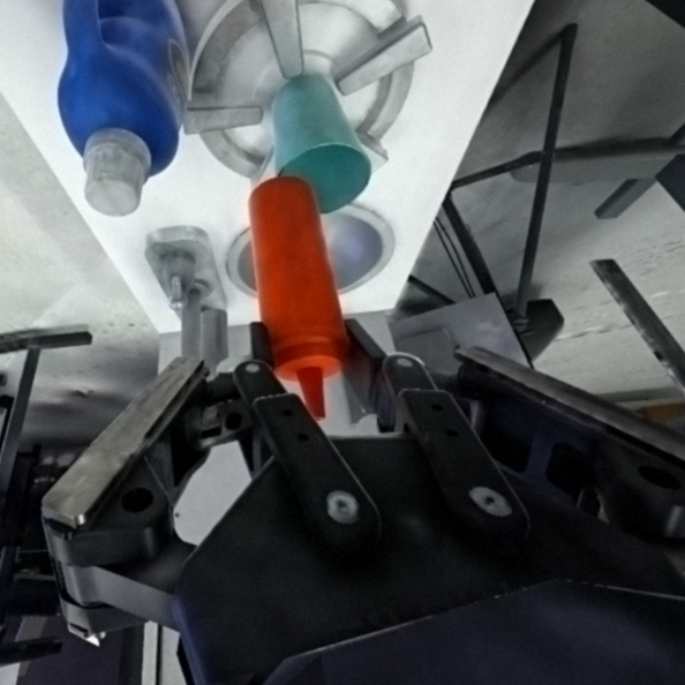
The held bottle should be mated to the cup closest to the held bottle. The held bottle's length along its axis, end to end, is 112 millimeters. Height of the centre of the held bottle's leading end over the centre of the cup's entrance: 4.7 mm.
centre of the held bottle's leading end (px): [281, 201]
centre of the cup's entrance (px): [322, 182]
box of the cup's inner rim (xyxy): [277, 144, 369, 213]
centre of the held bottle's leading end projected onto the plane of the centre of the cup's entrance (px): [280, 194]
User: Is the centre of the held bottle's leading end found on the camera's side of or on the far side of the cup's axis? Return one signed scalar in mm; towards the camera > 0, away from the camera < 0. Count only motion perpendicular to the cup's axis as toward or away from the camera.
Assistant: -0.7
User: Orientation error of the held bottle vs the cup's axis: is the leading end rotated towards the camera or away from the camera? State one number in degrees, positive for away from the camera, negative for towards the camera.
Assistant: 0.9
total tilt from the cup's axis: 1.0°
